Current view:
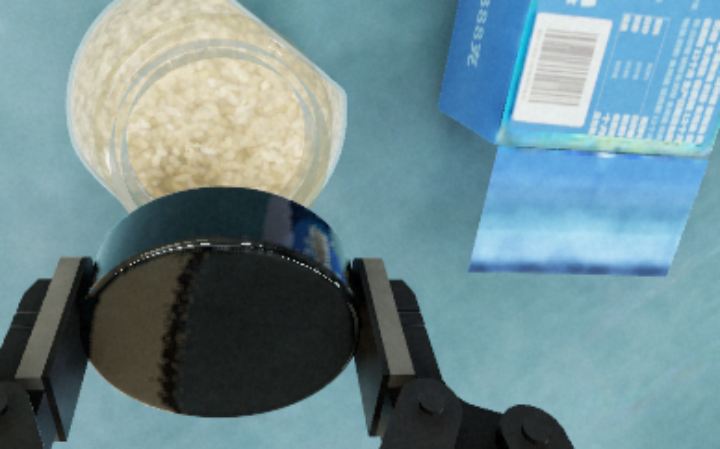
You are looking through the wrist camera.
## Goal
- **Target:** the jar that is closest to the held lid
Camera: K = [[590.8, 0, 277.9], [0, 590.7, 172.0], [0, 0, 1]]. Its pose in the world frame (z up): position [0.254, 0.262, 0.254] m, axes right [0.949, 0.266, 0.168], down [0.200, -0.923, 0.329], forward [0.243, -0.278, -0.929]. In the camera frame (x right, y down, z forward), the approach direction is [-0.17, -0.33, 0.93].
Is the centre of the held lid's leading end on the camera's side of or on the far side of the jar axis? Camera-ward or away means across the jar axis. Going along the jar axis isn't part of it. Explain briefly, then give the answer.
Leading end at (225, 284), jar at (223, 158)
Gap along the axis ≈ 20.0 mm
Pushed straight on, it lands at (219, 249)
Its miss has a component of 88.8 px away from the camera
Scale that way ≈ 3.23 px/mm
Offset = 88.8 / 3.23 = 27.5 mm
So: Far side
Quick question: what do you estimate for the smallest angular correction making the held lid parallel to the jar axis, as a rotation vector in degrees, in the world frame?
[-19, 2, 0]
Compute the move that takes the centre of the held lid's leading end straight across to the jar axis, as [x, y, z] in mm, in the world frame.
[-5.7, 27.6, 0.0]
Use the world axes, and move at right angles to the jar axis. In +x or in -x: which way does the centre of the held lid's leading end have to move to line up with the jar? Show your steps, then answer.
Move right ≈ 6.3 mm, along [0.91, 0.41, 0.00]
Move away from the camera ≈ -27.5 mm, along [0.41, -0.91, 0.00]
x: 6.3 × 0.91 + -27.5 × 0.41 = -5.5 mm
So: -x
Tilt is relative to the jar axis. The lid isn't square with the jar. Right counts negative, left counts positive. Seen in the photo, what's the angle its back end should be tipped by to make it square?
-9°
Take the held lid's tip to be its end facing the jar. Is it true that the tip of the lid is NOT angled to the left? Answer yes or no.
yes
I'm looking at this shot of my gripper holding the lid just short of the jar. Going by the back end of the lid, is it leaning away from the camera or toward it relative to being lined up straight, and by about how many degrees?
Away from the camera, 16°
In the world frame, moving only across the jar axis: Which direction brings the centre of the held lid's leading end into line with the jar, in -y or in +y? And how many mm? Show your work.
Move right ≈ 6.3 mm, along [0.91, 0.41, 0.00]
Move away from the camera ≈ -27.5 mm, along [0.41, -0.91, 0.00]
y: 6.3 × 0.41 + -27.5 × -0.91 = 27.6 mm
So: +y, 27.6 mm
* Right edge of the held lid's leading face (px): (351, 271)
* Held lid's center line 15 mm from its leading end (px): (223, 330)
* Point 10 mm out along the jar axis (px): (226, 169)
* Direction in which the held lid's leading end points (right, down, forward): [-0.04, -0.60, 0.80]
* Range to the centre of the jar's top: 16.5 cm
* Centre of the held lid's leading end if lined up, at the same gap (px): (229, 183)
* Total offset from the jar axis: 28.2 mm
